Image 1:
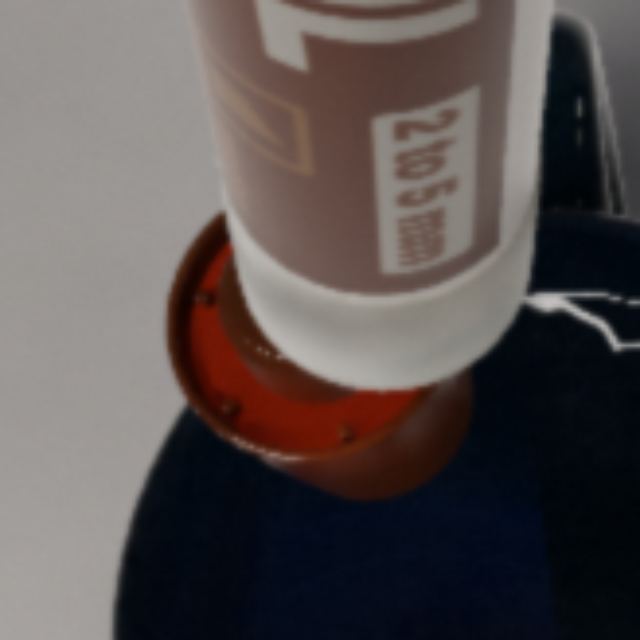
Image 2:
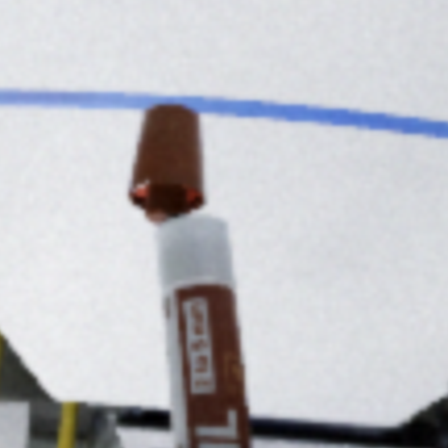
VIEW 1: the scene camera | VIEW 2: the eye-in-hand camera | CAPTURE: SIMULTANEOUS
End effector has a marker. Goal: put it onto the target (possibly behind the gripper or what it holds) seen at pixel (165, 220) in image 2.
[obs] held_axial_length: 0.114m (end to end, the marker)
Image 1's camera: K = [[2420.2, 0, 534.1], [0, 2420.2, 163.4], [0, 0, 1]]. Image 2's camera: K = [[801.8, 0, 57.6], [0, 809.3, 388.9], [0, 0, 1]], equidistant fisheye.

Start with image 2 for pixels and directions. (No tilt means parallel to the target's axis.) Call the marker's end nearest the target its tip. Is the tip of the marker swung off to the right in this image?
No.

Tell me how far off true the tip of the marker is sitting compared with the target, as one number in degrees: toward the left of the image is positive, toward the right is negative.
9°

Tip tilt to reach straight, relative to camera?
2° toward the camera.

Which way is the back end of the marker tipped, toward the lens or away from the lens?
Toward the lens

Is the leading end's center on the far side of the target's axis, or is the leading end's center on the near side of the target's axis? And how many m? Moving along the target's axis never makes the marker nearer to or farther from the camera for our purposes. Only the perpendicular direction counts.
0.001 m to the near side

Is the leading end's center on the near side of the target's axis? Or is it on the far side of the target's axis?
Near side

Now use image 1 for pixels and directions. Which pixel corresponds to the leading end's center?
(385, 252)

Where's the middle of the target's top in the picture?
(293, 290)

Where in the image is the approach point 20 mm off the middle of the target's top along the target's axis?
(217, 185)

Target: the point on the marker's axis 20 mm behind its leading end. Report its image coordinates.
(378, 122)

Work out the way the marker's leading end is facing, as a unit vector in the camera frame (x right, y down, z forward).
[-0.04, 0.38, 0.92]

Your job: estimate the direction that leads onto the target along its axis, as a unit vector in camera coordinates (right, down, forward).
[0.11, 0.33, 0.94]

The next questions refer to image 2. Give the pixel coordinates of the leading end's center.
(191, 229)

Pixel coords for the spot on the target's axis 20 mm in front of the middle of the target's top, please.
(160, 300)

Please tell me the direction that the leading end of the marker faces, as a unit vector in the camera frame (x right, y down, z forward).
[-0.05, -0.97, 0.22]

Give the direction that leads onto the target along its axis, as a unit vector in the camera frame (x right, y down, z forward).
[0.10, -0.98, 0.17]

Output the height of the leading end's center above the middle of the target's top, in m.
0.002

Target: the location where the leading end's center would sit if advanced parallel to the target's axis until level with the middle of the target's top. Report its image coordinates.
(191, 220)

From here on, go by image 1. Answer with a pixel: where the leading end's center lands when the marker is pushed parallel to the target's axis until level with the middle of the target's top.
(391, 263)
